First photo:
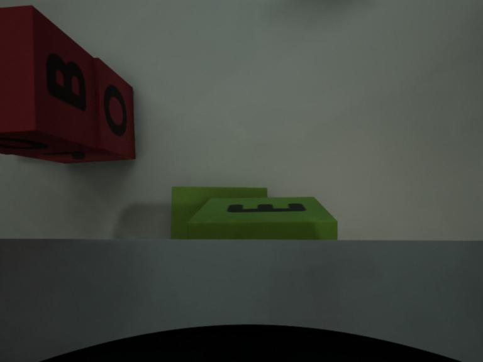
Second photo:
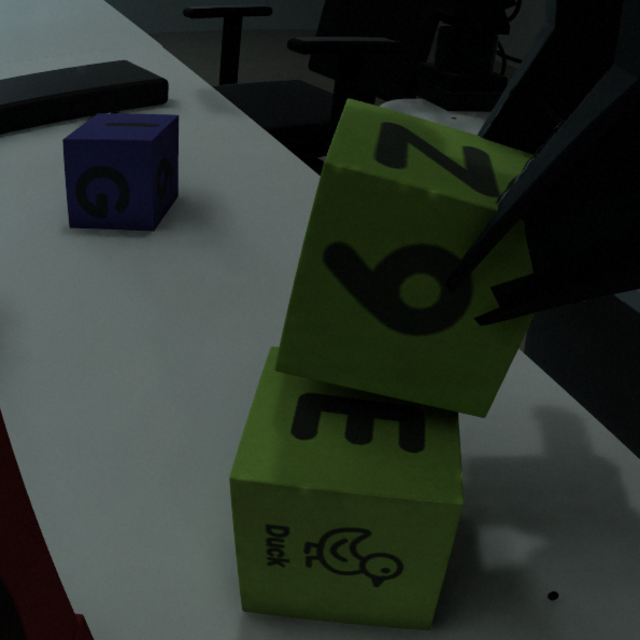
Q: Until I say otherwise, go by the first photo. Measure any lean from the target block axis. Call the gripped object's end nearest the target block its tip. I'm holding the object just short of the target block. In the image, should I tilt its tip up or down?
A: Down
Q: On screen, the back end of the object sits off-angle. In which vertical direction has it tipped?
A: Down
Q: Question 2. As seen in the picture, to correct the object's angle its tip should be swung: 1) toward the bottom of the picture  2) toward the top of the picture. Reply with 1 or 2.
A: 1
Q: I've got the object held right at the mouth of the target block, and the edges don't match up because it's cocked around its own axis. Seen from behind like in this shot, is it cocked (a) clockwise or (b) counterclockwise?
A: b
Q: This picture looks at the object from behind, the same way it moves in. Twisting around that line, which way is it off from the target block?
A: Counterclockwise.
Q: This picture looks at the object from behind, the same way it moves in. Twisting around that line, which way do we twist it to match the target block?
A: Clockwise.
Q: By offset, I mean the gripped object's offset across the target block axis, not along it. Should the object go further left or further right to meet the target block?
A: left
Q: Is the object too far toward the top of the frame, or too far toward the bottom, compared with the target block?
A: Too far toward the bottom
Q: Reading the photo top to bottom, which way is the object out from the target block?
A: Toward the bottom
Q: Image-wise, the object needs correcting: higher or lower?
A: Higher
